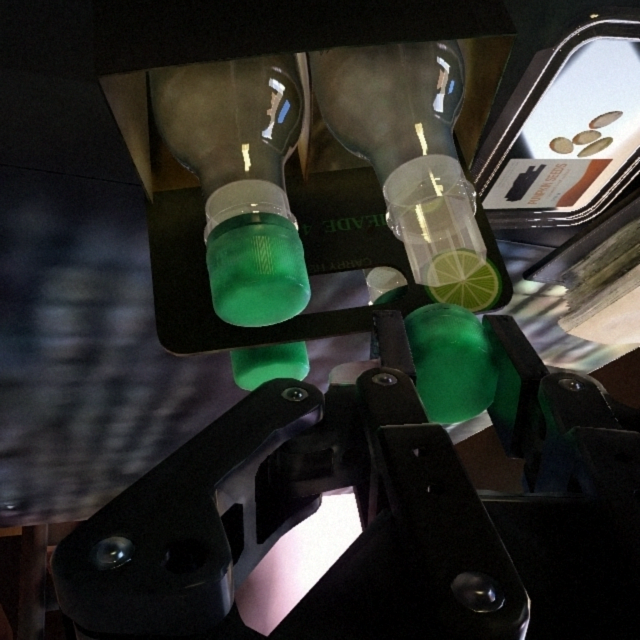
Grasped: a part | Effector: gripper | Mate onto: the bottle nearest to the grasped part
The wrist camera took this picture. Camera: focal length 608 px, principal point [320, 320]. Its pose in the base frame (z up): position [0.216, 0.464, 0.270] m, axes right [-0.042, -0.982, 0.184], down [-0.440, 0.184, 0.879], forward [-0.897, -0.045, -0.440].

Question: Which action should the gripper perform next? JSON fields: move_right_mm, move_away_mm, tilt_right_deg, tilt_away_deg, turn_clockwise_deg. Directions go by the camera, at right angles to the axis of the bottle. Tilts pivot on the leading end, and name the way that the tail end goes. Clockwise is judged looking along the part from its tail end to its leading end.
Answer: {"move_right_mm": 9.0, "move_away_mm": -11.4, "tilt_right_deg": 0, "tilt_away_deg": 35, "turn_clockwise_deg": 0}
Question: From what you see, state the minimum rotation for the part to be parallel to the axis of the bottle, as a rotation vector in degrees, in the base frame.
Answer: [10, -34, 0]
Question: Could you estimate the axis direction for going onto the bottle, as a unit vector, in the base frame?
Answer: [0.00, 0.00, -1.00]
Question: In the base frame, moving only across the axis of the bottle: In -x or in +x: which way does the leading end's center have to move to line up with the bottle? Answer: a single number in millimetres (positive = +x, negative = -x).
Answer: 13.4
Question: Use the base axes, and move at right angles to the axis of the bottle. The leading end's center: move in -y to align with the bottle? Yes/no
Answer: Yes
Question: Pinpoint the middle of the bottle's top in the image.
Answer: [450, 267]
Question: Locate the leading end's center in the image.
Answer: [438, 342]
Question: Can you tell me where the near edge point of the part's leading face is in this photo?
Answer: [426, 304]
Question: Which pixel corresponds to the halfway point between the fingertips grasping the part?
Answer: [437, 344]
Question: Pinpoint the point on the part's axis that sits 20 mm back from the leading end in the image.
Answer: [450, 385]
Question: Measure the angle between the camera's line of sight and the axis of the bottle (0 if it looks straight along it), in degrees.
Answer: 62.3 deg
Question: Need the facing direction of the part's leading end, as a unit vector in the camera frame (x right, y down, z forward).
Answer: [0.03, -0.50, 0.87]
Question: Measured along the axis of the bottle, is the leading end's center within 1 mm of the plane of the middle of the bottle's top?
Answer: No
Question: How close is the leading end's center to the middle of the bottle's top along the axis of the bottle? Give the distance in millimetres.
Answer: 15.5 mm
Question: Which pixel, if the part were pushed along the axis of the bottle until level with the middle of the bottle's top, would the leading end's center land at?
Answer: [424, 294]
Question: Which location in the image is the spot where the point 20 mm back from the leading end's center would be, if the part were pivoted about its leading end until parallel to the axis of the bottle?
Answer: [459, 410]
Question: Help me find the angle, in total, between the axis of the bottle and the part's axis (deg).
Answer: 35.4 deg
